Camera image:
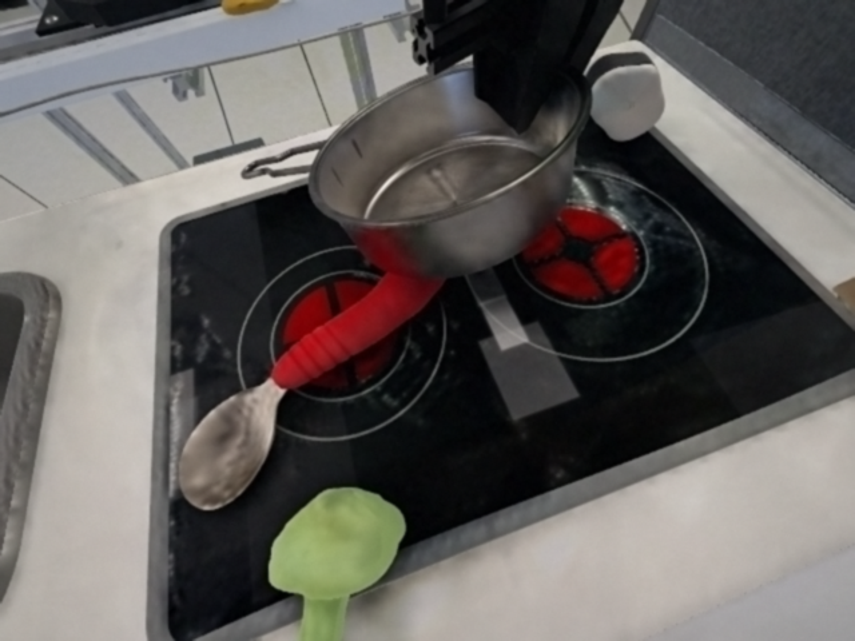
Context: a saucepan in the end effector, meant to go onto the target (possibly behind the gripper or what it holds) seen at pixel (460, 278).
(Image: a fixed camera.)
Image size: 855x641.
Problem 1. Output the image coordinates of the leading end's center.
(455, 202)

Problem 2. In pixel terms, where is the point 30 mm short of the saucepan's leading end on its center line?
(435, 130)

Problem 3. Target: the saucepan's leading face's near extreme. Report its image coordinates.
(448, 281)

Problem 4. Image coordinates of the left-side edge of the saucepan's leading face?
(363, 222)

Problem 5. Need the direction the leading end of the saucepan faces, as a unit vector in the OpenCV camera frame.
[0.30, 0.54, 0.79]

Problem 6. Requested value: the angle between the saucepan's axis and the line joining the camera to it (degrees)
55°

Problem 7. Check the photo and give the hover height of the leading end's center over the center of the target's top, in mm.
24.3 mm

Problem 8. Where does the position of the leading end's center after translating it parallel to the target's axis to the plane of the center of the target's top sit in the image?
(455, 239)

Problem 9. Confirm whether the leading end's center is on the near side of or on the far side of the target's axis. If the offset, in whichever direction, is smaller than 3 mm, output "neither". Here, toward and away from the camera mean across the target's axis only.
Far side

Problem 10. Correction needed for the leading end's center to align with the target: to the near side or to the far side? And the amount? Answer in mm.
Near side, 22.2 mm

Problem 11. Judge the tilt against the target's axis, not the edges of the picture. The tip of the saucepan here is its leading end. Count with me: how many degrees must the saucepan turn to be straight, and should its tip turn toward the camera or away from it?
8 degrees, away from the camera.

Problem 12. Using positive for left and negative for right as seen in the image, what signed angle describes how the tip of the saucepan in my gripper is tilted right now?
-14°

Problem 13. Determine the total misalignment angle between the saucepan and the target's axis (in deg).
16°
